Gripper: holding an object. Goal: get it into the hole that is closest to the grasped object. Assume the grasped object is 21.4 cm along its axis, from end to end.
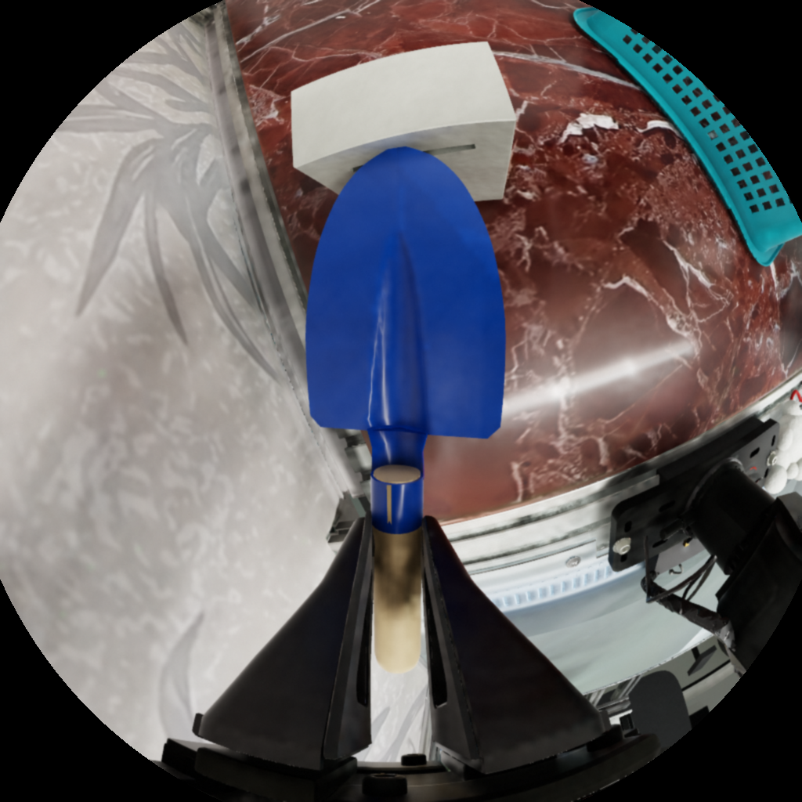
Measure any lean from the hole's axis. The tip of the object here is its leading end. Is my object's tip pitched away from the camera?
Yes.
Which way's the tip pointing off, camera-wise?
Away from the camera.
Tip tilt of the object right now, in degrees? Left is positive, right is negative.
-6°
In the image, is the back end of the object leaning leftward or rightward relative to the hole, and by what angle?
Leftward, 6°
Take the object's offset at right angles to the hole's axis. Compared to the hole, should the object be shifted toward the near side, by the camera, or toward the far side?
Toward the far side, 8.8 mm.
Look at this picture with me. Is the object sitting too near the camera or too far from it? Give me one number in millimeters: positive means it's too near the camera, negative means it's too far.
+8.8 mm
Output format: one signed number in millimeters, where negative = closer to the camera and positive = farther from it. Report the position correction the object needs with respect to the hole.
8.8
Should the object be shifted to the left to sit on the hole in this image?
No
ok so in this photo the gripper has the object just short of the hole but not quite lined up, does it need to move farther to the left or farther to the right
farther to the right
